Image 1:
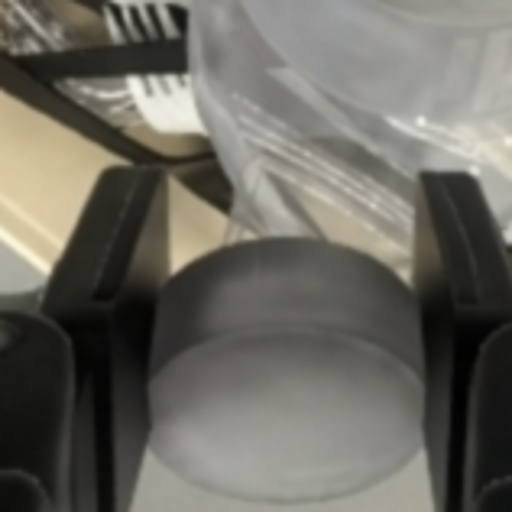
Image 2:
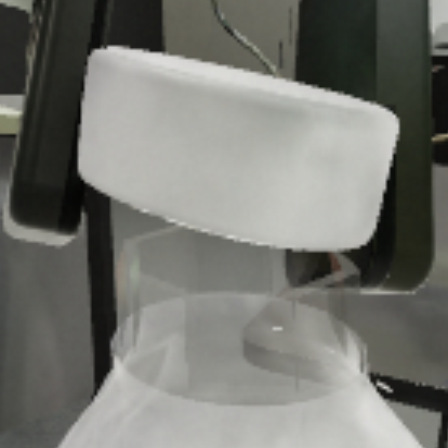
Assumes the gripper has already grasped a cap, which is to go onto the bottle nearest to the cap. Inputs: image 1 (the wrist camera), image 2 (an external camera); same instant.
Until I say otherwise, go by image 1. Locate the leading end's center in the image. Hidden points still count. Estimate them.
[285, 328]

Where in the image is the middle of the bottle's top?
[317, 276]

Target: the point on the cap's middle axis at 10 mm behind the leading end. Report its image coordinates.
[285, 408]

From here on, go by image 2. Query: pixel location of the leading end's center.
[212, 195]

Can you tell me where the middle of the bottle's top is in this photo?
[229, 254]

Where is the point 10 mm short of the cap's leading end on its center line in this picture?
[234, 96]

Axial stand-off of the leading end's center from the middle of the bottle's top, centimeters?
0.65 cm

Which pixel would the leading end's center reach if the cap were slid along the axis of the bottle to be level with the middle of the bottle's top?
[215, 261]

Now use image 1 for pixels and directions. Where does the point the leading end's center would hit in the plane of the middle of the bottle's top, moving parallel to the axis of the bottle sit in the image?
[301, 284]

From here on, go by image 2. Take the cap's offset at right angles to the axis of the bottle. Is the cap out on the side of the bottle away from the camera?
No

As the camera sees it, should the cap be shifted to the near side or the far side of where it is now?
the far side

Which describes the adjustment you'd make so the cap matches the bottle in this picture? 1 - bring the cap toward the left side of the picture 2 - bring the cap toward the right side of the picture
2

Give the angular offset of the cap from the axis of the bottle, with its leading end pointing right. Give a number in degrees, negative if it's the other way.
-15

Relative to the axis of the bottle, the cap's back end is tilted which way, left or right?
right

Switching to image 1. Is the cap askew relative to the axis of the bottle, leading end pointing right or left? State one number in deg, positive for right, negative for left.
-15
